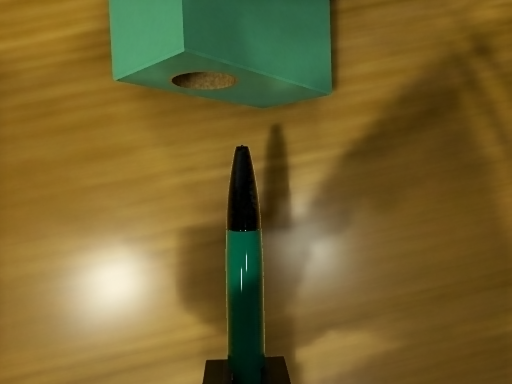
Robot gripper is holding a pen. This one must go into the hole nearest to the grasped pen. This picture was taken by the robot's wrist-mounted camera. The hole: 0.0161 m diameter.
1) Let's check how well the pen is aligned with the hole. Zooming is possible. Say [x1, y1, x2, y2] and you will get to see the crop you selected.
[100, 20, 400, 320]
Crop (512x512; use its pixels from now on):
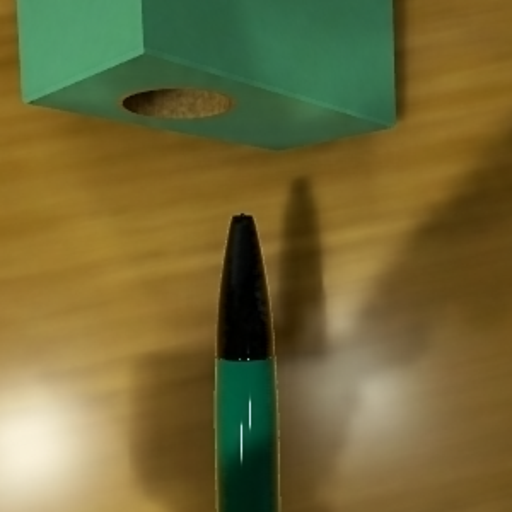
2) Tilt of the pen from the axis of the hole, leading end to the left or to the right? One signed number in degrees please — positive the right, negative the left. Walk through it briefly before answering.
Leading end at [242, 213]
30 mm back along its center line: [246, 402]
If it were straight, that would be at [249, 403]
The difference has a component of 3.1 px to the left
At about 6.28 px/mm, that's 3.1 / 6.28 = 0.5 mm
Its rear end leans asin(0.5 / 30) = 1° that way, so its leading end points to the right
Final answer: 1
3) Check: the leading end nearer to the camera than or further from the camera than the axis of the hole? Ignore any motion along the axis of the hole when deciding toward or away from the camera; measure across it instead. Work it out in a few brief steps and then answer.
Leading end at [242, 213], hole at [177, 105]
Gap along the axis ≈ 15.9 mm
Pushed straight in, it lands at [238, 111]
Its miss has a component of 7.1 px further from the camera
Scale that way ≈ 1.75 px/mm
Offset = 7.1 / 1.75 = 4.1 mm
Final answer: Further
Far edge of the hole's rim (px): [180, 118]
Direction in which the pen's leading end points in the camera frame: [-0.02, -1.00, -0.05]
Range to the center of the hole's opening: 9.5 cm
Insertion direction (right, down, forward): [-0.04, -1.00, -0.04]
